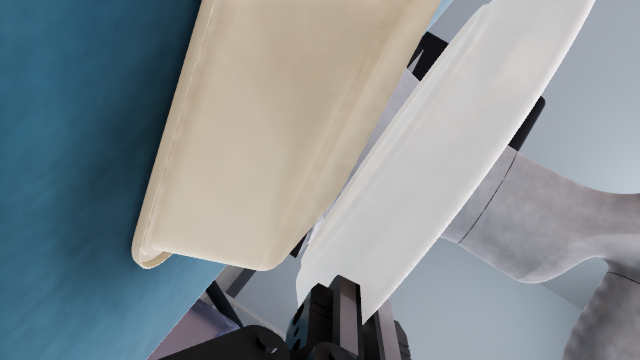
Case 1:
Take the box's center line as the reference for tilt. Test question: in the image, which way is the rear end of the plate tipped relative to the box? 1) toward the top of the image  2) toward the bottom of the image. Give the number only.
2
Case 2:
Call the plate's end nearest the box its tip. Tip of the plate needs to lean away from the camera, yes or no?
Yes
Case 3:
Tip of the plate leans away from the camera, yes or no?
No
